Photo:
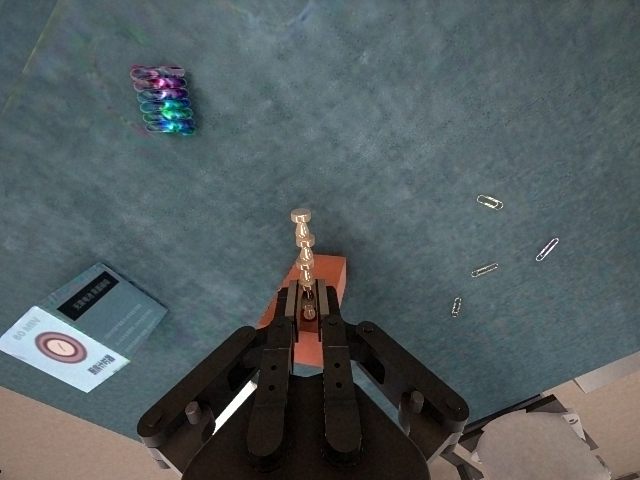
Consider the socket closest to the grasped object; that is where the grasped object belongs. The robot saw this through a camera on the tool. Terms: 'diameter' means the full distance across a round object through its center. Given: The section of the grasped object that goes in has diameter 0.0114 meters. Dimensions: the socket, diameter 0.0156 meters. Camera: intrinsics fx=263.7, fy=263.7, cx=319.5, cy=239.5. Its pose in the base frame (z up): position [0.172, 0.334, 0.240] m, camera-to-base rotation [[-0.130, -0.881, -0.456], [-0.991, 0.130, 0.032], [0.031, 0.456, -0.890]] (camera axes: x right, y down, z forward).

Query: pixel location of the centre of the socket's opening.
(309, 314)
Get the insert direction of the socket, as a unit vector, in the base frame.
[-1.00, 0.10, 0.00]
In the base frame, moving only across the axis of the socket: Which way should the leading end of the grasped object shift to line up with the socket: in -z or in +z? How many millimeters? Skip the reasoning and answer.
2.8 mm -z
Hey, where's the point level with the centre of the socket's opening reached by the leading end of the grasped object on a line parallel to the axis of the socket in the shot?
(309, 316)
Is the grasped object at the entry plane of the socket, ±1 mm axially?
yes
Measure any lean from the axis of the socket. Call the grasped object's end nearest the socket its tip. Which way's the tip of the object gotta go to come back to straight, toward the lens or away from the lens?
Toward
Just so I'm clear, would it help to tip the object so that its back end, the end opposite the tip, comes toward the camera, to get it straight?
No
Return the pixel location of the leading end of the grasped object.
(309, 316)
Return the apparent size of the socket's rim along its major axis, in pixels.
21
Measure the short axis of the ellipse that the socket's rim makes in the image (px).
15
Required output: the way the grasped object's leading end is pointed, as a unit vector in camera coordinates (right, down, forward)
[0.04, 0.88, 0.48]
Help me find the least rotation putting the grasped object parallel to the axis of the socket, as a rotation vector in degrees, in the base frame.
[0, 2, 0]
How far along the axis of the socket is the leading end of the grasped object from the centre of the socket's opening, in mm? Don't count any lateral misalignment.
0.2 mm
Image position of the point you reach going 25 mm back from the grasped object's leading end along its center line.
(307, 289)
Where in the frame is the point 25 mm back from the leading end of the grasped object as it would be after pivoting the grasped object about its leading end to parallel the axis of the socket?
(307, 289)
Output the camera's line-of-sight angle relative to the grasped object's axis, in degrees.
45.2
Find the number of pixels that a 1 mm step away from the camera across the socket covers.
1.0
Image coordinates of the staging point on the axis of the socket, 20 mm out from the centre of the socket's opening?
(308, 292)
